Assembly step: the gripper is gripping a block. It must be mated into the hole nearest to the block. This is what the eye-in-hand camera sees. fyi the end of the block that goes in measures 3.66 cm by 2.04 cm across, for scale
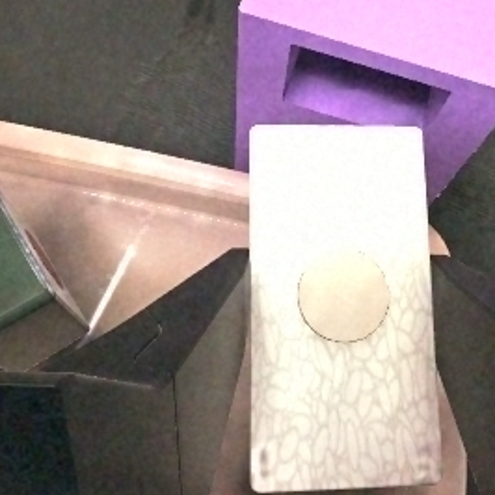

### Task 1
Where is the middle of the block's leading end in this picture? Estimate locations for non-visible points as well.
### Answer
[330, 140]
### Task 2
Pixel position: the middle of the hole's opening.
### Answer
[360, 96]
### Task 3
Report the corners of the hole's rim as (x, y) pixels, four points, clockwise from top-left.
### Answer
[290, 43], [452, 91], [420, 142], [281, 100]
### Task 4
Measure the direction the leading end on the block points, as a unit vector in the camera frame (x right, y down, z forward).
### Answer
[-0.02, -0.98, 0.20]
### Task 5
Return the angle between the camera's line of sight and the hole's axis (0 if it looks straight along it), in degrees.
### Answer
51 degrees
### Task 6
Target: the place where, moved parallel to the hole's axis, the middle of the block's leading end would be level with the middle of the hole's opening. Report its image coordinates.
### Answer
[344, 92]
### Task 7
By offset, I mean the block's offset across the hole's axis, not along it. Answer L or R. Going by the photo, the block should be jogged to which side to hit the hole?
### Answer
R
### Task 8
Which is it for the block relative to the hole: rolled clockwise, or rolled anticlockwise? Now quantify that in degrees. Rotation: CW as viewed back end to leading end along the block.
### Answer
Anticlockwise, 1 degree
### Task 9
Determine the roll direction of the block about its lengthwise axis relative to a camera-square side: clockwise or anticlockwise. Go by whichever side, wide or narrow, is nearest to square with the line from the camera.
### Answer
Clockwise
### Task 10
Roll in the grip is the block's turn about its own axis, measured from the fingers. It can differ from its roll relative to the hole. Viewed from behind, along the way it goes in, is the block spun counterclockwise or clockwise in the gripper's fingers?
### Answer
clockwise
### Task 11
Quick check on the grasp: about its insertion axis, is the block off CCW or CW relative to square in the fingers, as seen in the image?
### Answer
CW
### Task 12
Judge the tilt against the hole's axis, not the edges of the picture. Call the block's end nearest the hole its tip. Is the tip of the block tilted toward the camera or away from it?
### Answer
toward
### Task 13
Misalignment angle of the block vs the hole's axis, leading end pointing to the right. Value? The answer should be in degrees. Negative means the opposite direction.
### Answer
-16
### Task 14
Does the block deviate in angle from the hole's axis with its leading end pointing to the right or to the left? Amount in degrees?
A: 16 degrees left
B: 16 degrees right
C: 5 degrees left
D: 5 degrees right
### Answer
A
